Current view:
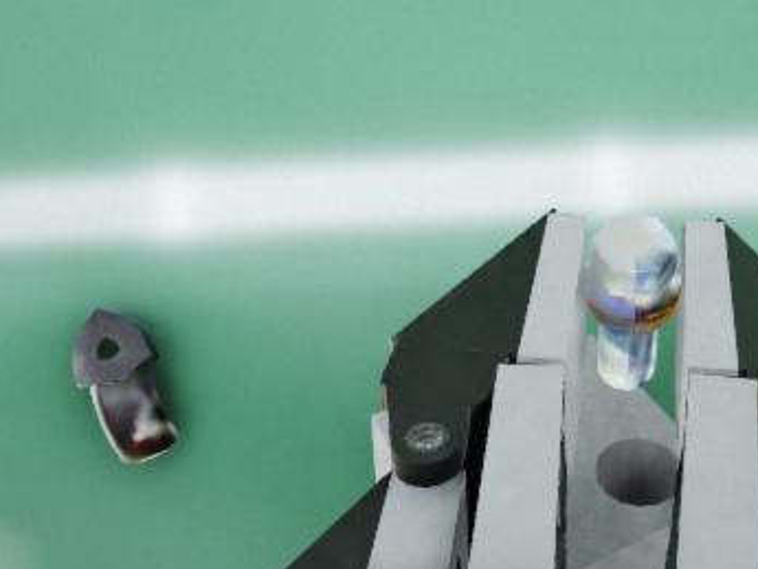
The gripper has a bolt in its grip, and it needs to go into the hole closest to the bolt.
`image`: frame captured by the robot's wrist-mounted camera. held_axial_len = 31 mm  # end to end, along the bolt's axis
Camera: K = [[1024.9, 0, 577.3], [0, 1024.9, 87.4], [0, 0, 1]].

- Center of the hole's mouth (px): [639, 470]
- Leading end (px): [626, 368]
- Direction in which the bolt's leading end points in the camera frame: [-0.01, 0.78, 0.62]
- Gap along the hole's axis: 20.8 mm
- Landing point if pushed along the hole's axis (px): [619, 461]
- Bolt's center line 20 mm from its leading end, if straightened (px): [632, 270]
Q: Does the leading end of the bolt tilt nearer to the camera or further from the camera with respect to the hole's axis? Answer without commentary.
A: Further
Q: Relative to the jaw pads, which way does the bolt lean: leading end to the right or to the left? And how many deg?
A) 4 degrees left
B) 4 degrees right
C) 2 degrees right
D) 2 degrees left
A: D
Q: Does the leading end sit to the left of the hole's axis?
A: Yes
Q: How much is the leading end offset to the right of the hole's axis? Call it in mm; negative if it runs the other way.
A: -3.5
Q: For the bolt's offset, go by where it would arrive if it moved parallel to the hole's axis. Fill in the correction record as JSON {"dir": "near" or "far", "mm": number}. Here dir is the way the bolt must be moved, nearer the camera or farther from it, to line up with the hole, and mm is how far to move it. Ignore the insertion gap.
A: {"dir": "near", "mm": 1.7}
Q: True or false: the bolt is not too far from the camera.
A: False
